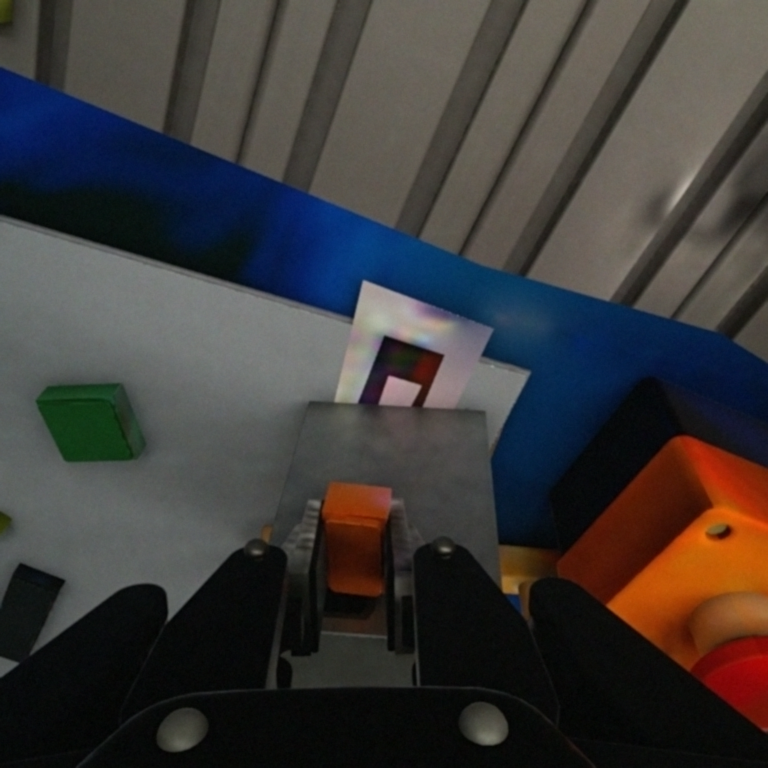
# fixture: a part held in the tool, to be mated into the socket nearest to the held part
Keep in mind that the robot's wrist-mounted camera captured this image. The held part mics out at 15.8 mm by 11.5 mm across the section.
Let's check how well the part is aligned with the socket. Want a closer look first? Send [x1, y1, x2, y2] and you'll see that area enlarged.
[210, 460, 430, 680]
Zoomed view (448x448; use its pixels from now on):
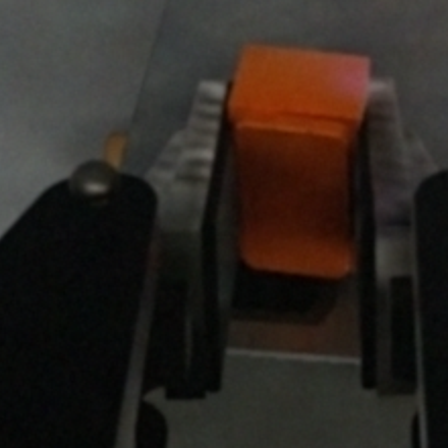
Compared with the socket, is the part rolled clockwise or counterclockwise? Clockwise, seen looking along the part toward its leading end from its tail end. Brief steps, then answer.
Across its leading end, its midline runs from (245, 234) to (360, 248)
Matched to the socket, that would run from (245, 237) to (360, 245)
So it's rolled about 3° clockwise
So: Clockwise
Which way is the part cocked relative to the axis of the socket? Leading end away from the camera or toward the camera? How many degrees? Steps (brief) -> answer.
If it were straight, the part would be seen about 38° from end-on
It's seen about 34° from end-on
Its tail end leans 38 - 34 = 4° toward the camera, so its leading end points away from the camera
So: 4° away
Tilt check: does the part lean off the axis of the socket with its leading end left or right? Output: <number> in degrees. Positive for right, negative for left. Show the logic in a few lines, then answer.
Leading end at (302, 241)
30 mm back along its center line: (298, 95)
If it were straight, that would be at (300, 83)
The difference has a component of 3.0 px left
At about 8.23 px/mm, that's 3.0 / 8.23 = 0.4 mm
Its tail end leans asin(0.4 / 30) = 1° that way, so its leading end points right
So: 1
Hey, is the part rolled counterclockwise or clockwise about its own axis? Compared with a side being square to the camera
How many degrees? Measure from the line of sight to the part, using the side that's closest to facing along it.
11° clockwise
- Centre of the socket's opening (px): (248, 256)
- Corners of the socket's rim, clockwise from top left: (183, 202), (329, 212), (318, 314), (160, 302)
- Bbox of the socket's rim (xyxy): [160, 202, 329, 314]
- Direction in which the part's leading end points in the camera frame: [-0.01, 0.78, 0.62]
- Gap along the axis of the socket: 2.9 mm
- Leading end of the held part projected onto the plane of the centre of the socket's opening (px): (303, 255)
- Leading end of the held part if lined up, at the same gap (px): (247, 242)
